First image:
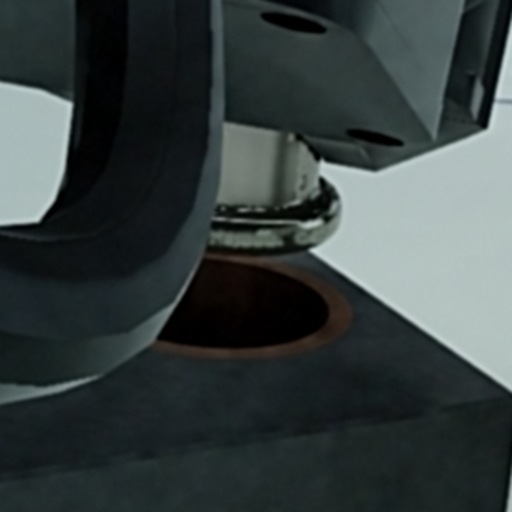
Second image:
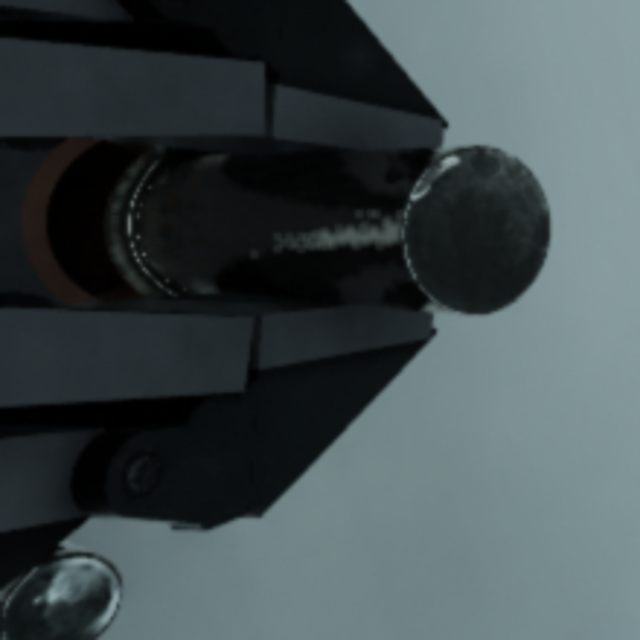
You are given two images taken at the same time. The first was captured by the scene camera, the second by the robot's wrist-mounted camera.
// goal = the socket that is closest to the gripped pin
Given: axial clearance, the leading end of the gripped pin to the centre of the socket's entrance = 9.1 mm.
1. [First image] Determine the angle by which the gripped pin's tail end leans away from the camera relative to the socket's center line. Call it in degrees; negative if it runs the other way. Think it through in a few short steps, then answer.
If it were straight, the gripped pin would be seen about 70° from end-on
It's seen about 71° from end-on
Its tail end leans 71 - 70 = 1° away from the camera, so its leading end points toward the camera
=> 1
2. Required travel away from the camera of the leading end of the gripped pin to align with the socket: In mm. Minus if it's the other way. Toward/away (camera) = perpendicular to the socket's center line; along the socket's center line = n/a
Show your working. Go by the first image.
The first image: leading end at (225, 220), socket at (209, 301)
The second image: leading end at (204, 222), socket at (158, 218)
Let g be the gap along the axis, d the offset away from the first image's camera, and s the offset to the right in the first image
s ≈ 0.9 mm
In the first image it looks 9.2 mm out along the axis: 0.93 g + 0.37 d = 9.2
In the second image it looks 5.4 mm out along the axis: 0.37 g + 0.89 d + 0.25 s = 5.4
Solving: g = 9.1 mm, d = 2.0 mm
=> -2.0
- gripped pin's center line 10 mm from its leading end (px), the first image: (234, 136)
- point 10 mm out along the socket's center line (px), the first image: (217, 218)
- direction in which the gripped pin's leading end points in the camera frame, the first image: [-0.13, 0.95, 0.30]
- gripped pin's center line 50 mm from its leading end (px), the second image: (407, 228)
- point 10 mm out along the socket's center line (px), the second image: (190, 219)
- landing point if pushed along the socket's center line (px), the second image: (174, 221)
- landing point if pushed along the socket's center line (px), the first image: (218, 295)
